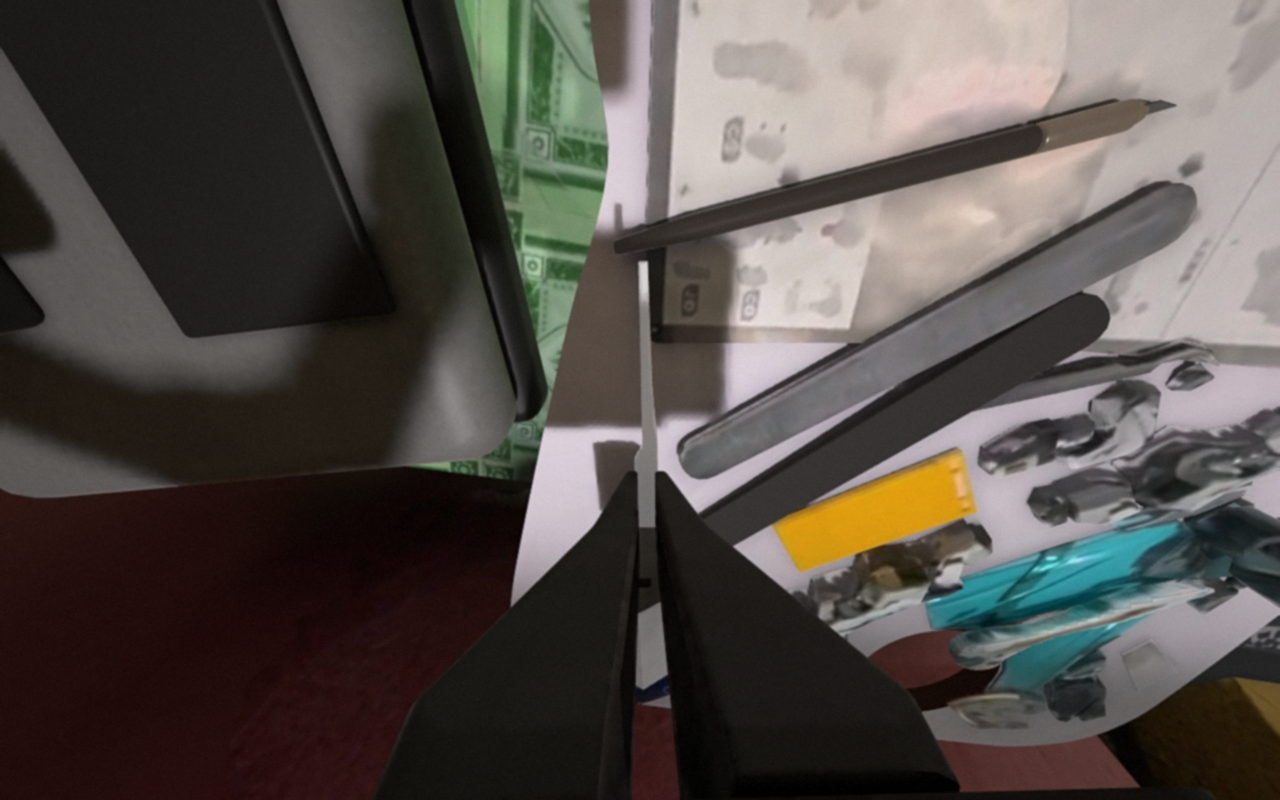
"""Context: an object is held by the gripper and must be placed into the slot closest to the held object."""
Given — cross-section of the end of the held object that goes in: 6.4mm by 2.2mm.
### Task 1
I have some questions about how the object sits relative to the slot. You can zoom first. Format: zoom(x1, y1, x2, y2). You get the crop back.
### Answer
zoom(570, 450, 760, 640)
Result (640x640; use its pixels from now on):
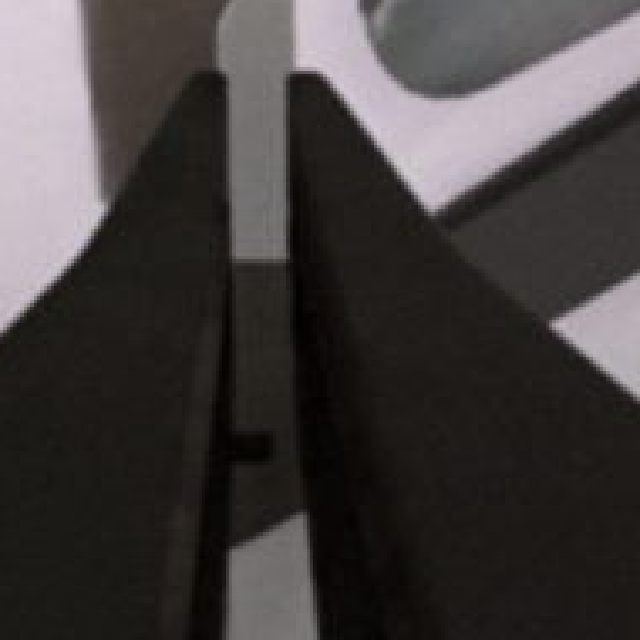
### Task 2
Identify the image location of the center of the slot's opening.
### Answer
(232, 448)
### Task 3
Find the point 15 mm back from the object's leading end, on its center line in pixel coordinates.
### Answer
(255, 98)
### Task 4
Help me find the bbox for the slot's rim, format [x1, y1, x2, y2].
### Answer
[190, 432, 273, 464]
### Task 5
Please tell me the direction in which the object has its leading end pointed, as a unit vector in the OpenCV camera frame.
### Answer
[0.03, 0.95, 0.30]
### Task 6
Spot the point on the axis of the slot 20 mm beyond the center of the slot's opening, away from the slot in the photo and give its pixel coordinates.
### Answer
(221, 284)
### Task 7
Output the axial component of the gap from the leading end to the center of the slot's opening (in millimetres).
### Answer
22.7 mm
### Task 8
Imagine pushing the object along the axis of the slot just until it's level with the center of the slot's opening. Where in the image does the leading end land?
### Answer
(269, 445)
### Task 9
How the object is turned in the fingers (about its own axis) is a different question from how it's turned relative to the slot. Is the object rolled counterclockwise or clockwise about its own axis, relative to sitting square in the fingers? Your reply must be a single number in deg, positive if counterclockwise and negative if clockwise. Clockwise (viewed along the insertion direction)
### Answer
-2
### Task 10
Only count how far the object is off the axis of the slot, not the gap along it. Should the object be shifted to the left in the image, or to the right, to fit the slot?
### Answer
It should be shifted to the left.
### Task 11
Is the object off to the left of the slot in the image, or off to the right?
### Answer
It's off to the right.
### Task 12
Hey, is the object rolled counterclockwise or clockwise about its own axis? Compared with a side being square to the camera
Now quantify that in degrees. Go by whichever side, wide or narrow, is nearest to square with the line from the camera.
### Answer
clockwise, 2°
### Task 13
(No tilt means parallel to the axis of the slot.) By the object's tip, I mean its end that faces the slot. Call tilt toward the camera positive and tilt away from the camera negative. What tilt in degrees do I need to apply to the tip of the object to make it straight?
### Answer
-8°
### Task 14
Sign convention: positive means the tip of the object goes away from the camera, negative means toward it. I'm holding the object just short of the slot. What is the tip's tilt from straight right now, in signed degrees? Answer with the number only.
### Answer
-8
